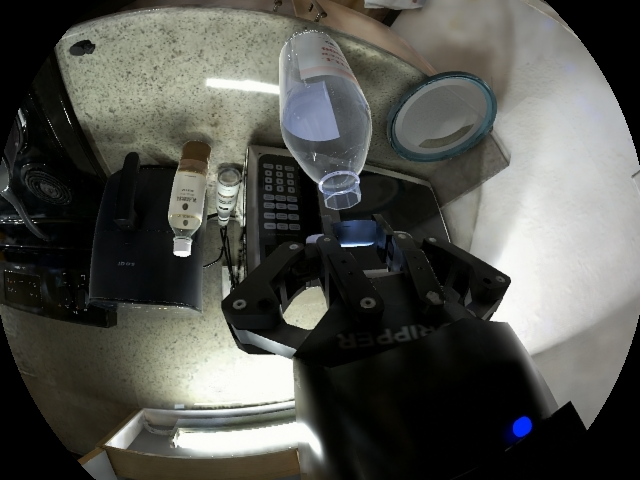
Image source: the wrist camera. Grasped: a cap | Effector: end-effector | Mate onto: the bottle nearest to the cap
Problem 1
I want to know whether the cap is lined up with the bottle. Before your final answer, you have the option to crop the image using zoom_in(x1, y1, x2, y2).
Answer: zoom_in(300, 170, 400, 270)
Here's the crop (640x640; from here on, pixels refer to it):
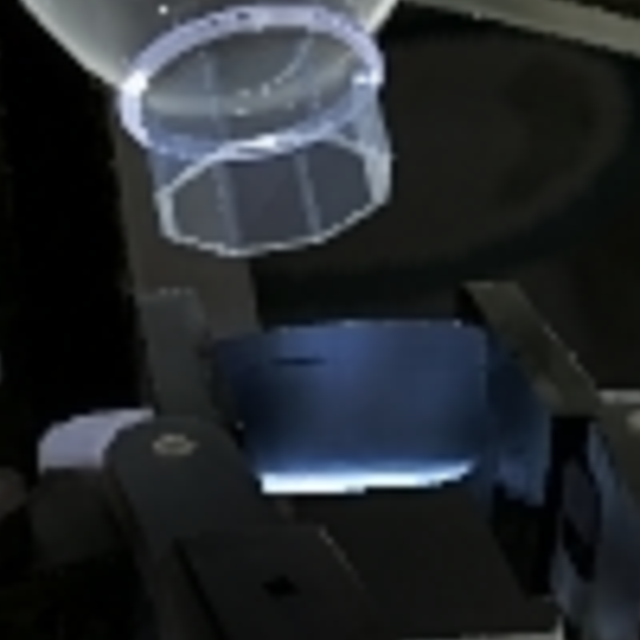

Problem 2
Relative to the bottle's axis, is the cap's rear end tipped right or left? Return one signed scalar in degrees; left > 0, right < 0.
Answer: 7

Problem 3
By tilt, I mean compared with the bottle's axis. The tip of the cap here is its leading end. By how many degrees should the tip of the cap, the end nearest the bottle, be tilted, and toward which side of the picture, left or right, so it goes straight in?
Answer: 7° to the left

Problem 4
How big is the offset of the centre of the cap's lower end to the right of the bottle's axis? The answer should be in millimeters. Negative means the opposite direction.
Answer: 3.8

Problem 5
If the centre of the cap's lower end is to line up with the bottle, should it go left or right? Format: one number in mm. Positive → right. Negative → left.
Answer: -3.8
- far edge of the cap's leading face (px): (344,356)

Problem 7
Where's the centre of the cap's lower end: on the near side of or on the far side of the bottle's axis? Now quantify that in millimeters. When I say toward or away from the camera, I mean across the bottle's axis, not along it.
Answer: 11.7 mm to the far side

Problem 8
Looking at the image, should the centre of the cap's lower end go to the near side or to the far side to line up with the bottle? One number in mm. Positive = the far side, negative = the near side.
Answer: -11.7
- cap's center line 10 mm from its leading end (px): (344,428)
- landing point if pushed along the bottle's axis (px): (318,238)
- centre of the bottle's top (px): (275,198)
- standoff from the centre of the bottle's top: 13.0 mm
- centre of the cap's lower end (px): (338,339)
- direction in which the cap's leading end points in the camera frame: [-0.05, -1.00, 0.06]

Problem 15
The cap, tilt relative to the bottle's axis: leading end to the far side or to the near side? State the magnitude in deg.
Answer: 15 degrees to the near side

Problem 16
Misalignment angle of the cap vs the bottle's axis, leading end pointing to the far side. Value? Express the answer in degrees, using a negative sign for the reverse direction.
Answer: -15
